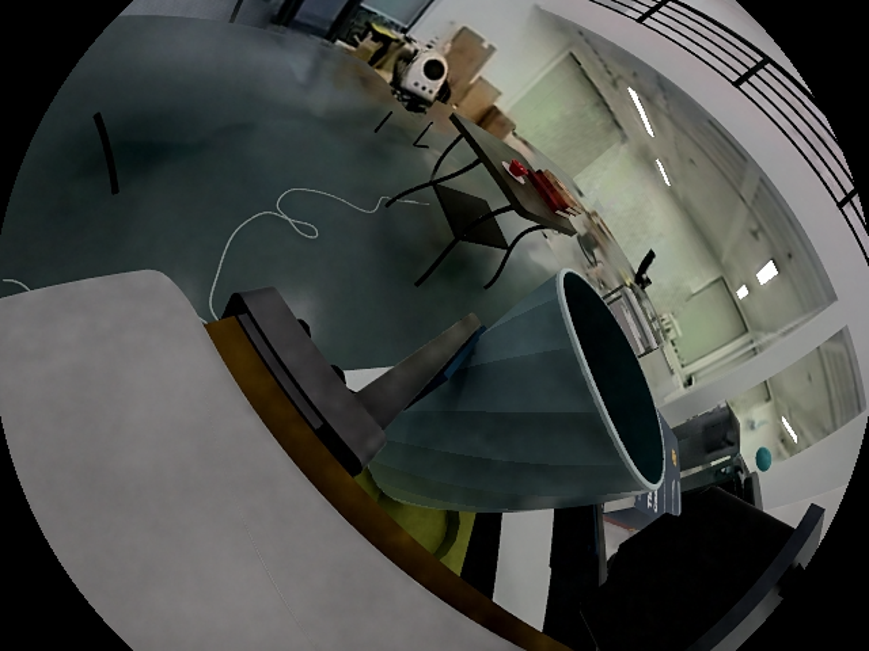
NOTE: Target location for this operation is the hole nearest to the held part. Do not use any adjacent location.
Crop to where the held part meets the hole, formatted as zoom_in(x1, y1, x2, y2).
zoom_in(190, 100, 670, 580)
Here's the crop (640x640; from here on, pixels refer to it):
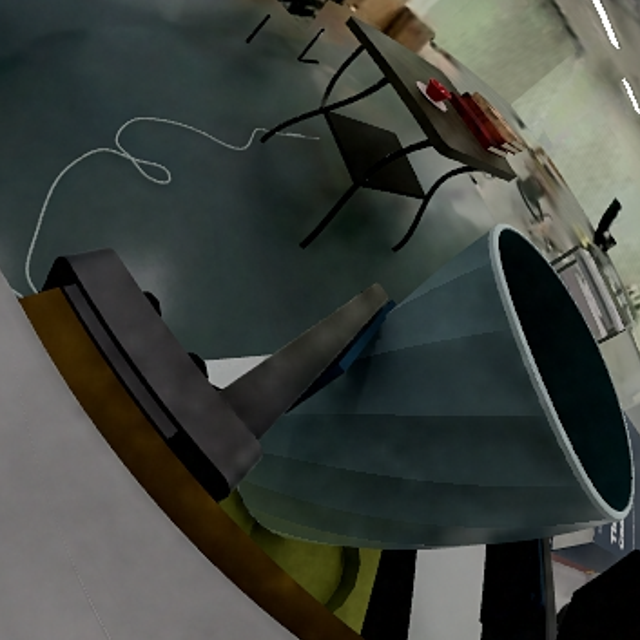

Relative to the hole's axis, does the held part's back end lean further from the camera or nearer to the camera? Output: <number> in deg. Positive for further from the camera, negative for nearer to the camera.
3.6

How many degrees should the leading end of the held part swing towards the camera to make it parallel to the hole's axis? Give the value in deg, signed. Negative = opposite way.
-3.6

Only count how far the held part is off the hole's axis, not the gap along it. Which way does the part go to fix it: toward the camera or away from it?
Away from the camera, 11.4 mm.

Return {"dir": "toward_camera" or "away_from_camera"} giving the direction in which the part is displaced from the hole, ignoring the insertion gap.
{"dir": "toward_camera"}

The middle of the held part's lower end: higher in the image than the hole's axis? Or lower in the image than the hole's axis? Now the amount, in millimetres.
40.4 mm higher

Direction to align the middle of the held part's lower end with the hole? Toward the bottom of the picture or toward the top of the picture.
Down

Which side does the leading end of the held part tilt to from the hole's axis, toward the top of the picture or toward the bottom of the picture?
Down

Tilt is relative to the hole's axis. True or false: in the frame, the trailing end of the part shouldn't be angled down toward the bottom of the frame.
False
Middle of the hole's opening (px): [306, 559]
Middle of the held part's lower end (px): [294, 474]
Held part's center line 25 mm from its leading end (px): [330, 463]
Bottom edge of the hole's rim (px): [313, 622]
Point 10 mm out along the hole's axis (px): [319, 560]
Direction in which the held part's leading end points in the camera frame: [-0.63, 0.48, 0.61]
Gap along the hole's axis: 13.9 mm
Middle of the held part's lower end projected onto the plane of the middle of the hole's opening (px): [278, 478]
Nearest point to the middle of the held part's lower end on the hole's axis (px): [324, 560]
